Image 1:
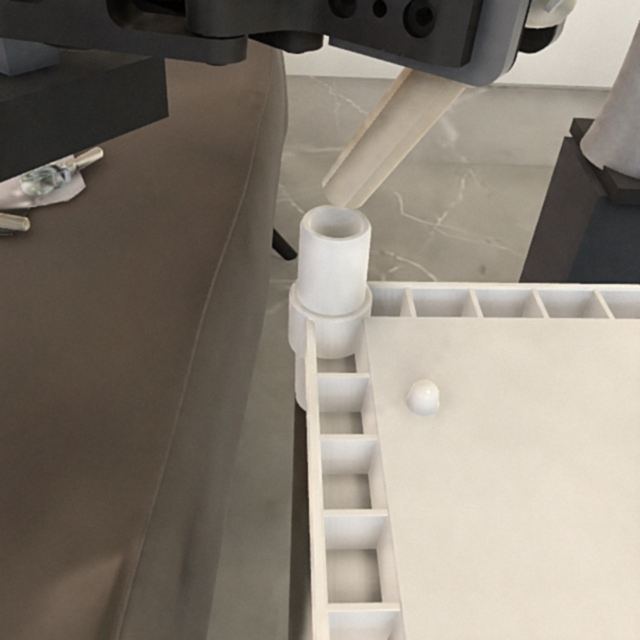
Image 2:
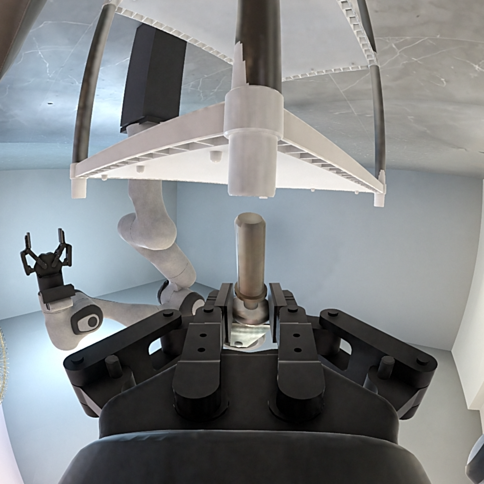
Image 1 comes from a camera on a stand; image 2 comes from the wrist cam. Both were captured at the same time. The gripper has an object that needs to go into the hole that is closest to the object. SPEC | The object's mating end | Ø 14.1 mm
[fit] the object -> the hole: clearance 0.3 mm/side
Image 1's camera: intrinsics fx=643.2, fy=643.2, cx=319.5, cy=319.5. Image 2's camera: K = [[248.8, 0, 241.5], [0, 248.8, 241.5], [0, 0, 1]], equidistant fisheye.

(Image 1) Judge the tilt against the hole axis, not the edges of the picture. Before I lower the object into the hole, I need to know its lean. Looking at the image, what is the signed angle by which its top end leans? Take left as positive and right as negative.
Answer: -25°
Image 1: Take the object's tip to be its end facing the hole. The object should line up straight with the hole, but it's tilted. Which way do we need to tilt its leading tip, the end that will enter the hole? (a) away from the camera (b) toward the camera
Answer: b
